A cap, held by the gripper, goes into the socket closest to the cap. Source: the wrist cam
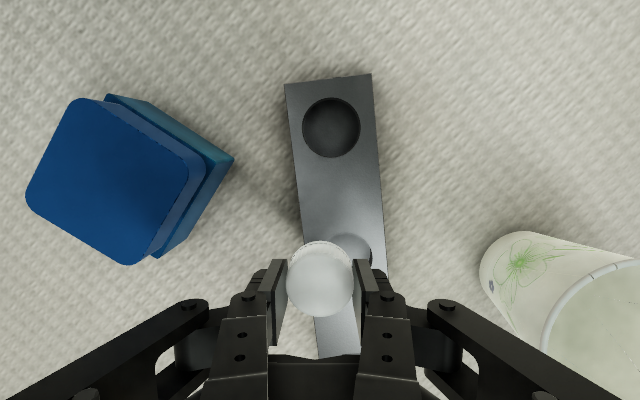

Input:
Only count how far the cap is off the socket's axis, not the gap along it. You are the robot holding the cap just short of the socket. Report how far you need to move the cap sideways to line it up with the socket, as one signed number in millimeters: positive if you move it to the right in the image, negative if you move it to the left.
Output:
+13.9 mm
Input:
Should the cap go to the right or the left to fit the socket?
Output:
It should go to the right.
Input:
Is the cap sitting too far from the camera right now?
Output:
No
